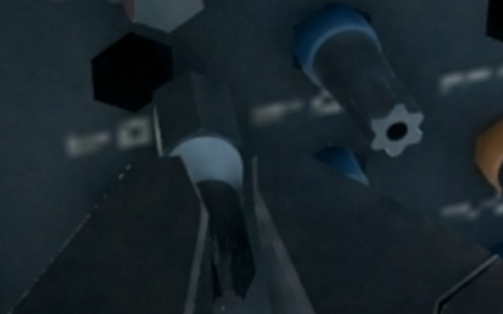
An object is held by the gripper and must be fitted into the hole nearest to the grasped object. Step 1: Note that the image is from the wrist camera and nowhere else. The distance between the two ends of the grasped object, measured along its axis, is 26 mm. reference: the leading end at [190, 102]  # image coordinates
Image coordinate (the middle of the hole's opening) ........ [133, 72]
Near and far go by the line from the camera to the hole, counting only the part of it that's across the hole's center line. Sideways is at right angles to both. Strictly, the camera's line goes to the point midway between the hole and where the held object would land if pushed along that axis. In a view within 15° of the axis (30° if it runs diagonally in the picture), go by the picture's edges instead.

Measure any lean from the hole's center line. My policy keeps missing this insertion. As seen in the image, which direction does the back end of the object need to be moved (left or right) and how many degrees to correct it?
Right, 8.5 degrees
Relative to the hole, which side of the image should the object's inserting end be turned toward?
Left
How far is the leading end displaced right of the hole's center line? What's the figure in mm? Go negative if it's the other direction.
3
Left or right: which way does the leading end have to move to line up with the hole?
left
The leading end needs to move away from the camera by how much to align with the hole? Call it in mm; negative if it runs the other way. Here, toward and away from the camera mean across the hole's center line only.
-3
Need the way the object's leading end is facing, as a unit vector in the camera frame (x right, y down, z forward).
[-0.01, -0.47, 0.88]
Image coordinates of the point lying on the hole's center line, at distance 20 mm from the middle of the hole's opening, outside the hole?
[194, 209]
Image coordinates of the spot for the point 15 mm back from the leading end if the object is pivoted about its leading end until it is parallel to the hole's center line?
[241, 205]
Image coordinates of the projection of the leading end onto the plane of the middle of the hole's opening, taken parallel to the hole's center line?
[182, 86]
